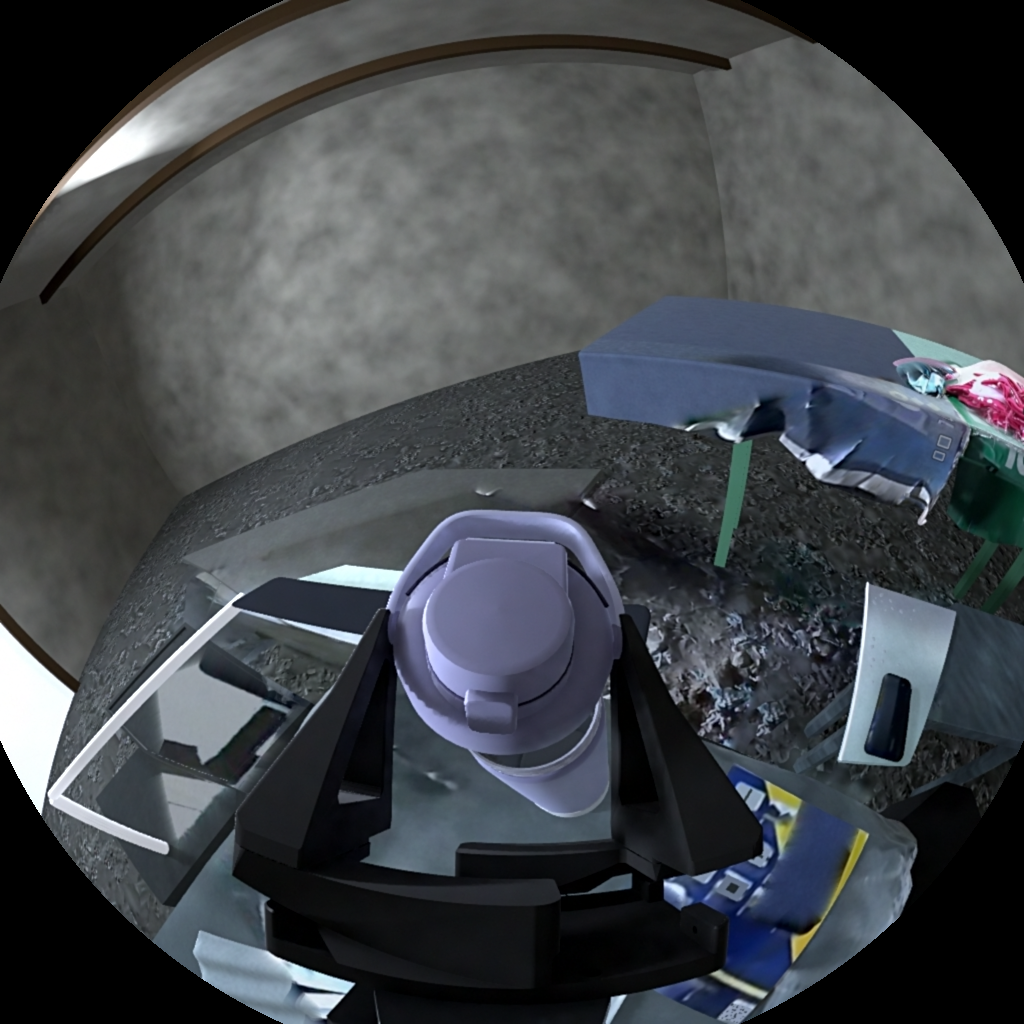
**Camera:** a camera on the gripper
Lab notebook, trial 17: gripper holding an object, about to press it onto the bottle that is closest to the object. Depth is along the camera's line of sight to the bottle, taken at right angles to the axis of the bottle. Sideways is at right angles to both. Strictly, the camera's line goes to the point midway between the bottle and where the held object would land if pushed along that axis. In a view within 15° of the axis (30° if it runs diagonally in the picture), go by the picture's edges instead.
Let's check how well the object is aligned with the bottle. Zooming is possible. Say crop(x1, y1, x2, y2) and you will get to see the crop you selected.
crop(370, 540, 660, 830)
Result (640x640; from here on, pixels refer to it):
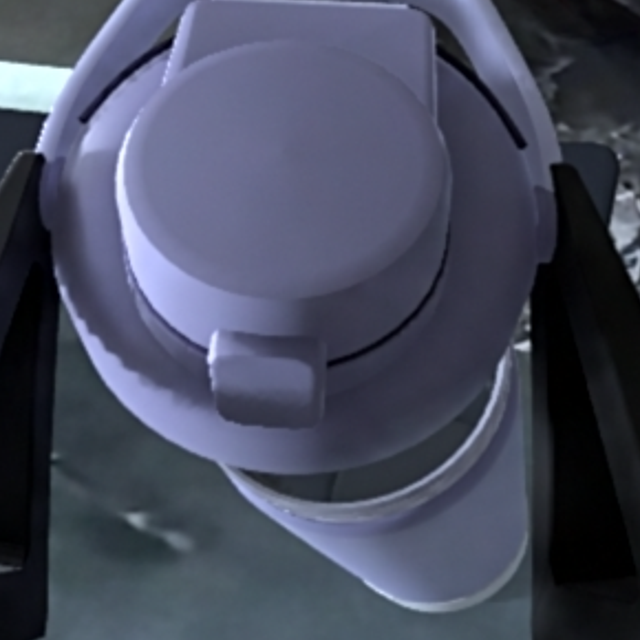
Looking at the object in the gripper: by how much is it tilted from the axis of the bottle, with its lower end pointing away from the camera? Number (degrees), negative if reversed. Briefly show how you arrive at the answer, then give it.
Lower end at (296, 261)
30 mm back along its center line: (293, 149)
If it were straight, that would be at (242, 152)
The difference has a component of 16.2 px nearer to the camera
At about 5.97 px/mm, that's 16.2 / 5.97 = 2.7 mm
Its upper end leans asin(2.7 / 30) = 5° that way, so its lower end points further from the camera
So: +5
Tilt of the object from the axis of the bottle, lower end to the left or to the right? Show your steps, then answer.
Lower end at (296, 261)
30 mm back along its center line: (293, 149)
If it were straight, that would be at (242, 152)
The difference has a component of 46.7 px to the right
At about 7.72 px/mm, that's 46.7 / 7.72 = 6.0 mm
Its upper end leans asin(6.0 / 30) = 12° that way, so its lower end points to the left
So: Left
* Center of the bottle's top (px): (341, 355)
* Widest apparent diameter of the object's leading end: 444 px
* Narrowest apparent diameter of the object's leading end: 380 px
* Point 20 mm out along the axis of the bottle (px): (319, 313)
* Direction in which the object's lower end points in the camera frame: [0.00, 0.77, 0.64]
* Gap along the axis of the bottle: 39.6 mm
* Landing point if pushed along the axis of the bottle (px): (345, 354)
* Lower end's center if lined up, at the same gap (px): (292, 262)
